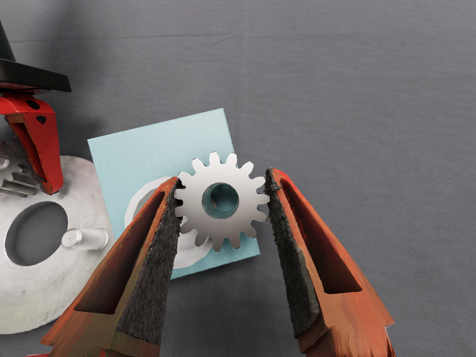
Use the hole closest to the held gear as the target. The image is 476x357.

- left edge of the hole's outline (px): x=132, y=223
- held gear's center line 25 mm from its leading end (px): x=220, y=200
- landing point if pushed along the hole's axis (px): x=224, y=196
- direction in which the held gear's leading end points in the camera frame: [-0.01, 0.04, 1.00]
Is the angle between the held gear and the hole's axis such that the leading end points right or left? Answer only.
right
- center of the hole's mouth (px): x=172, y=223
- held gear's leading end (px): x=224, y=197
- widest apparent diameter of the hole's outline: 79 px
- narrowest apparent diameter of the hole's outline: 77 px
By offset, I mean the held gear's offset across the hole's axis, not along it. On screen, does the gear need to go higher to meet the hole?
No
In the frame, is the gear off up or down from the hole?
up
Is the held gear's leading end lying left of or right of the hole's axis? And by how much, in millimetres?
right, 29.8 mm
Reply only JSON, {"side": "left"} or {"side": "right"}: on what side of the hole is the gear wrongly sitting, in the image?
{"side": "right"}
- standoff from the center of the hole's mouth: 7.0 mm
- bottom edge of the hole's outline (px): x=172, y=261
